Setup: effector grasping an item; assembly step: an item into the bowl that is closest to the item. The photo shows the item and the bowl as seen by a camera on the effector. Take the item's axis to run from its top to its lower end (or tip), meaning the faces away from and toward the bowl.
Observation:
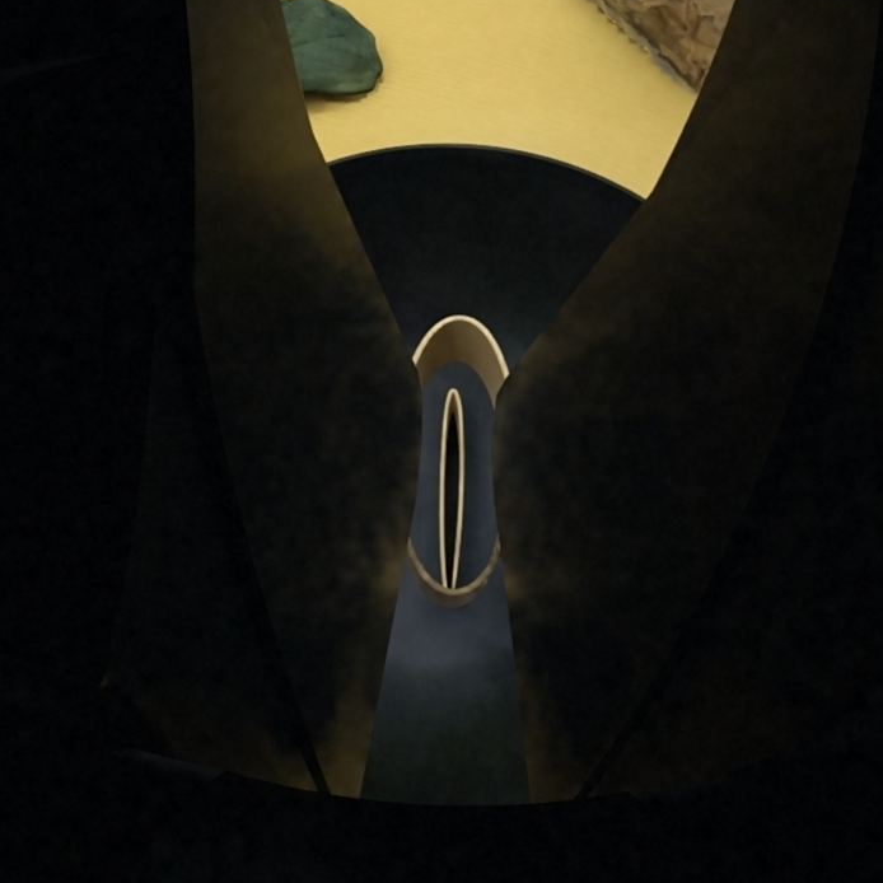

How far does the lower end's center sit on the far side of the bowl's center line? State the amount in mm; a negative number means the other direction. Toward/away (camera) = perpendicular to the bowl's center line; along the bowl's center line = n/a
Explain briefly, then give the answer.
Lower end at x=453, y=473, bowl at x=458, y=444
Gap along the axis ≈ 3.1 mm
Pushed straight in, it lands at x=452, y=477
Its miss has a component of 33.5 px toward the camera
Scale that way ≈ 4.8 px/mm
Offset = 33.5 / 4.8 = 7.0 mm
=> -7.0
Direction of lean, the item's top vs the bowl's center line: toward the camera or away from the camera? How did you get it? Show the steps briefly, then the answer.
If it were straight, the item would be seen about 15° from end-on
It's seen about 21° from end-on
Its top leans 21 - 15 = 6° away from the camera, so its lower end points toward the camera
=> Away
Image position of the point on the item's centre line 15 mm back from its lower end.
x=457, y=442
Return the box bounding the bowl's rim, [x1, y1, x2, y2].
[86, 147, 815, 856]
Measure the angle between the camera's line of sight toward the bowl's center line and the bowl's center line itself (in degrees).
17°
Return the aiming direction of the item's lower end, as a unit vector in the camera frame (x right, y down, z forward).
[0.00, 0.47, 0.88]
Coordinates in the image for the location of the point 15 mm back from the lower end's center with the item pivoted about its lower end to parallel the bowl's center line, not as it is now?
x=456, y=451
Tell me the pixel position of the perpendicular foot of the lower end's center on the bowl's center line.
x=458, y=439
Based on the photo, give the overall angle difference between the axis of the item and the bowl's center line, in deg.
6°
